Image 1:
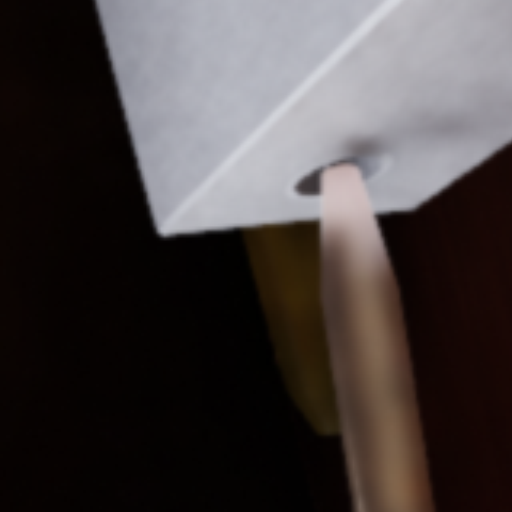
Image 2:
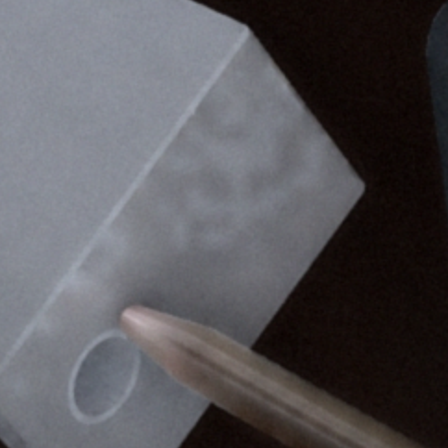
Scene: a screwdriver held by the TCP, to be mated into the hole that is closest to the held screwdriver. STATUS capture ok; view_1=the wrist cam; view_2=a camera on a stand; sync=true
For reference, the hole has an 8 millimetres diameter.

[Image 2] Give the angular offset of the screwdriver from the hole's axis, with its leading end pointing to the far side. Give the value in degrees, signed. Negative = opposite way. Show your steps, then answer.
If it were straight, the screwdriver would be seen about 53° from end-on
It's seen about 44° from end-on
Its tail end leans 53 - 44 = 9° to the near side, so its leading end points to the far side
Answer: 9
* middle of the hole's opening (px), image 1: (339,176)
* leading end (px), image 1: (340,171)
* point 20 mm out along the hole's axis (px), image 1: (411,398)
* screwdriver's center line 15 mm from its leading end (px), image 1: (369,355)
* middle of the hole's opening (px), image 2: (104,376)
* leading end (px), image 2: (131,319)
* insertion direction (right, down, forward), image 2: [-0.69, -0.35, 0.63]
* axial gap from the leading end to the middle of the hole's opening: 1.7 mm
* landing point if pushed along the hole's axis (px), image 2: (118,313)
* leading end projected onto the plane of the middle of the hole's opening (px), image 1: (333,152)
